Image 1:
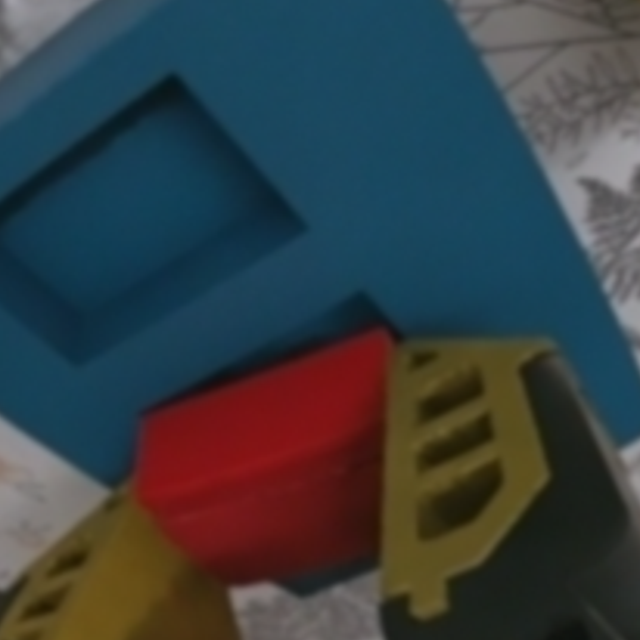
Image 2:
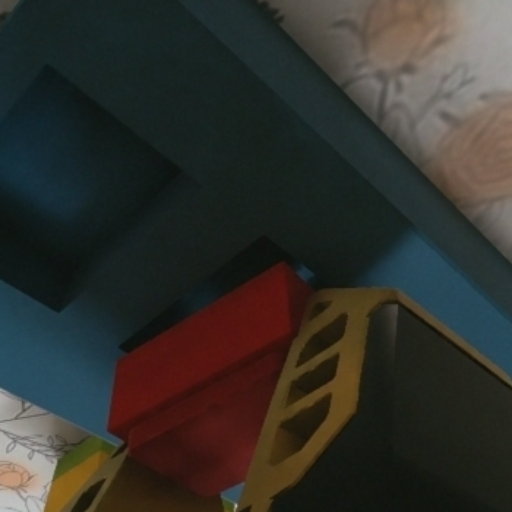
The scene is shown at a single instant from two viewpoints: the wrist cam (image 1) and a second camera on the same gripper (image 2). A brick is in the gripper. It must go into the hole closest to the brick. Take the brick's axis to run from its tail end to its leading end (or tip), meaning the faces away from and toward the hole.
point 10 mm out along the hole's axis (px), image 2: (237, 366)
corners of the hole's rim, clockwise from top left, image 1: (136, 413), (362, 288), (448, 387), (242, 489)
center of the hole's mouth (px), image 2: (240, 333)
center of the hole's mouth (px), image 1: (295, 403)
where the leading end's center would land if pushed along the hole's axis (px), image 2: (241, 332)
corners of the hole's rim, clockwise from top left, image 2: (116, 347), (263, 234), (369, 318), (222, 408)
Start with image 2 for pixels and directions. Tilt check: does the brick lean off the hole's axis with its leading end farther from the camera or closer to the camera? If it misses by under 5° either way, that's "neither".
neither
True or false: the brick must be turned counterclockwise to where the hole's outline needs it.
True
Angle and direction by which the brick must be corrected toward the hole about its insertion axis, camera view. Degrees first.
8° counterclockwise
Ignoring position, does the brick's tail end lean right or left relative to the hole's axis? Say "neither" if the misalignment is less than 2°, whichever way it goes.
right
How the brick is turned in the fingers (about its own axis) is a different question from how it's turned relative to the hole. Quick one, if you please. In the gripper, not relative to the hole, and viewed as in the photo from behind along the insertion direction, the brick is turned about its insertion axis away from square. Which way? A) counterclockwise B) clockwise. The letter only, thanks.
B
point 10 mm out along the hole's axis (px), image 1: (301, 443)
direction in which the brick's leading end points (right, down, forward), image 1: [-0.02, -0.52, 0.85]
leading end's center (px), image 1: (296, 425)
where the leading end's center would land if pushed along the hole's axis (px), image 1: (293, 404)
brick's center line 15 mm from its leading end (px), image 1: (300, 490)
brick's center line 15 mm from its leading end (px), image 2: (242, 403)
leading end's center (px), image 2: (240, 349)
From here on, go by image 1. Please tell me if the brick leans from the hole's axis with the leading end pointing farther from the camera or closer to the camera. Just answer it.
farther
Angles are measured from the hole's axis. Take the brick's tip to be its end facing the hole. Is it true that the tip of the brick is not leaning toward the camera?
Yes
